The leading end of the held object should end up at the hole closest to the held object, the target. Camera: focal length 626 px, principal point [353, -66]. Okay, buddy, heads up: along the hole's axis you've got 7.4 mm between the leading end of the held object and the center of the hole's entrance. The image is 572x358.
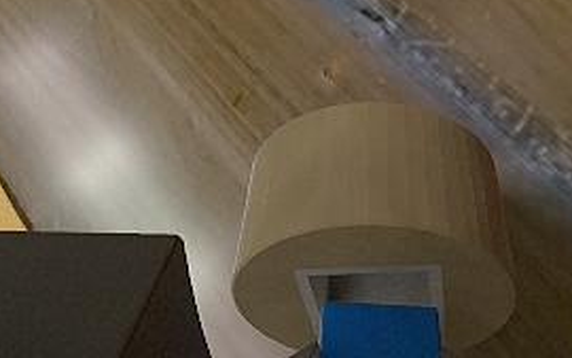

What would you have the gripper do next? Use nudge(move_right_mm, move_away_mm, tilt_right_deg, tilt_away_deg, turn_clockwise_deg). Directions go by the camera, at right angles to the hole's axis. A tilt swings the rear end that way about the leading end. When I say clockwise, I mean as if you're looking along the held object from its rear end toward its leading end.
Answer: nudge(-0.3, 3.6, -1, 0, -12)
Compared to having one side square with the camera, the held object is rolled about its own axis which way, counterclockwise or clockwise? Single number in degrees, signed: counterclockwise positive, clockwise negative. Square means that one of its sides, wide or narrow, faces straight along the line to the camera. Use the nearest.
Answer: -6
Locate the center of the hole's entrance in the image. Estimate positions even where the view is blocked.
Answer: [373, 302]
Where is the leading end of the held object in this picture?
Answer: [374, 329]
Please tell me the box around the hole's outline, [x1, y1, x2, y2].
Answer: [306, 271, 434, 331]
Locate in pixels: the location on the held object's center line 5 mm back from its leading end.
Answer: [375, 354]
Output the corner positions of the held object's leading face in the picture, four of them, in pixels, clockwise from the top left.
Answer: [322, 299], [438, 305], [421, 356], [317, 351]
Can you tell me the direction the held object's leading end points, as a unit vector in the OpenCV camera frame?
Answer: [0.01, -0.57, 0.82]
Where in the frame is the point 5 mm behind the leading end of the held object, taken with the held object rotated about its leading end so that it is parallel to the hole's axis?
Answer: [374, 354]
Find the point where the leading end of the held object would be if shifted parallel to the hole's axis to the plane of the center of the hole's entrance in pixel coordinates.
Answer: [374, 295]
